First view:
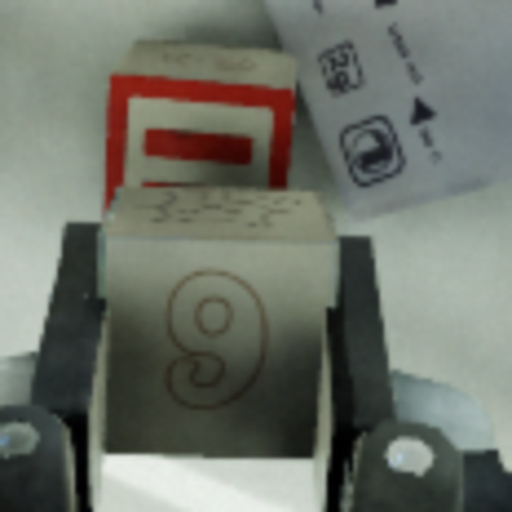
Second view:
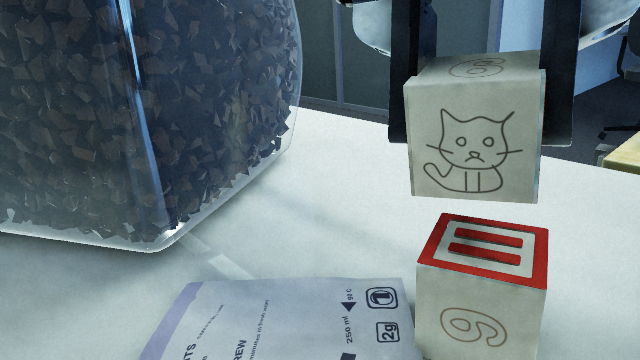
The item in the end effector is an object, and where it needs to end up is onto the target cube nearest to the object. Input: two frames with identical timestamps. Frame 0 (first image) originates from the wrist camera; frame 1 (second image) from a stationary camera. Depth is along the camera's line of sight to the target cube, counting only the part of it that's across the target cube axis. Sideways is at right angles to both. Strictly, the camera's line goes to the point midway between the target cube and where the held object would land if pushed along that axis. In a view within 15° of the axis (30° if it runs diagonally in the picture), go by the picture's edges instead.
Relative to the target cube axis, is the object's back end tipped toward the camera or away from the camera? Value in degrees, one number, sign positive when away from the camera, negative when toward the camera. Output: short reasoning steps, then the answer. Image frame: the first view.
If it were straight, the object would be seen about 22° from end-on
It's seen about 16° from end-on
Its back end leans 22 - 16 = 6° toward the camera, so its leading end points away from the camera
So: -6
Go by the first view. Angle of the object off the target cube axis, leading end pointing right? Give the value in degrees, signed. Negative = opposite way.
-2
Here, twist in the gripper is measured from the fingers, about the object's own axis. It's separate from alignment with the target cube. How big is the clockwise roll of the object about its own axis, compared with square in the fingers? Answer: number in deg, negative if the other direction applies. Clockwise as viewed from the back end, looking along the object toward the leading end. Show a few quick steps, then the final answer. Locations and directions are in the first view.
Across its leading end, its midline runs from (116, 282) to (316, 287)
Square in the fingers, that would run from (116, 280) to (316, 289)
So it's rolled about 1° counterclockwise
So: -1
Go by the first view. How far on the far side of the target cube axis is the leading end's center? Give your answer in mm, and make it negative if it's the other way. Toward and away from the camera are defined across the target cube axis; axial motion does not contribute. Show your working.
The first view: leading end at (216, 285), target cube at (196, 173)
The second view: leading end at (477, 174), target cube at (485, 243)
Let g be the gap along the axis, d the offset away from the first view's camera, and s the offset to the right in the first view
s ≈ 6.9 mm
In the first view it looks 15.0 mm out along the axis: 0.3 g + 0.95 d - 0.06 s = 15.0
In the second view it looks 18.6 mm out along the axis: 0.87 g + 0.48 d + 0.12 s = 18.6
Solving: g = 13.9 mm, d = 11.8 mm
So: 11.8
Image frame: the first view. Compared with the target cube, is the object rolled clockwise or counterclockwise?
Counterclockwise
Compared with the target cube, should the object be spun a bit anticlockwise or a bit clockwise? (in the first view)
clockwise
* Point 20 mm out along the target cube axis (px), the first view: (184, 214)
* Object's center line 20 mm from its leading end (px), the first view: (216, 327)
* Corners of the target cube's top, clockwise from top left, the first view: (107, 72), (297, 88), (281, 271), (100, 255)
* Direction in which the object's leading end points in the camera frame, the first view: [-0.05, -0.13, 0.99]
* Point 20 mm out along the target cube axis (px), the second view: (492, 172)
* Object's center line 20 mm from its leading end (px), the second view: (477, 105)
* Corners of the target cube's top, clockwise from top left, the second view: (441, 211), (549, 227), (548, 289), (414, 261)
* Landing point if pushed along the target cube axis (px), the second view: (473, 219)
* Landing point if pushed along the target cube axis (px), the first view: (222, 252)
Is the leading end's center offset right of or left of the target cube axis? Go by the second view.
Left
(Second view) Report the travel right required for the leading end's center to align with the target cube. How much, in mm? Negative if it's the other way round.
3.7
